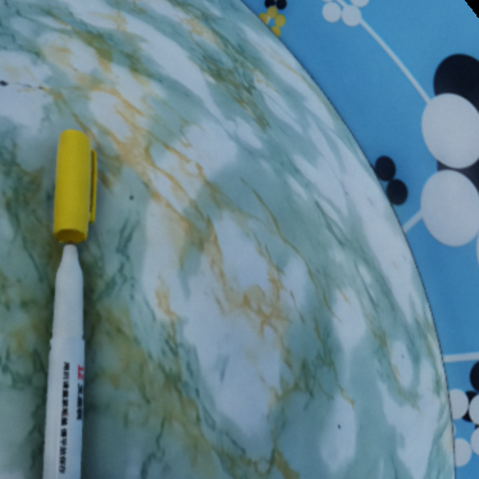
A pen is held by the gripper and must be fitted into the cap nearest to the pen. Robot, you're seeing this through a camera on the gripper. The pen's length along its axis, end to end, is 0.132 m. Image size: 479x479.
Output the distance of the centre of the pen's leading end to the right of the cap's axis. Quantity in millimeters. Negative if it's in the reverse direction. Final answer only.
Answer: 0
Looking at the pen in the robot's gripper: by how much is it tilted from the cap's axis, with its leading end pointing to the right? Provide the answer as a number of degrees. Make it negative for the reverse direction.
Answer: -1
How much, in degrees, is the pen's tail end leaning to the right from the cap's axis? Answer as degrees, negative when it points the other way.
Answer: 1
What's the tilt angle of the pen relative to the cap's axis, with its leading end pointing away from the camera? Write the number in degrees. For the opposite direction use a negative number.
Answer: 2
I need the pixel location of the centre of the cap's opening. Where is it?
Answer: [70, 236]
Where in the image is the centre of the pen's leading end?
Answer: [70, 240]
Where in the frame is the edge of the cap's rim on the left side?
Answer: [55, 235]
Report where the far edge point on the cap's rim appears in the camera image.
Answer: [70, 243]
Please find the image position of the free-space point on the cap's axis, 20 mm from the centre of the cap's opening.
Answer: [67, 296]
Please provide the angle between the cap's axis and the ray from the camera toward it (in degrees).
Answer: 62 deg
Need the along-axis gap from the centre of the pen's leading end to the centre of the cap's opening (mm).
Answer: 1 mm
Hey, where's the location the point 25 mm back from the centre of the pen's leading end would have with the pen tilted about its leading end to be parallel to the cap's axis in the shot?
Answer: [66, 316]
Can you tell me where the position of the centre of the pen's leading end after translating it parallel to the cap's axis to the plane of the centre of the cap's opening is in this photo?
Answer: [70, 239]
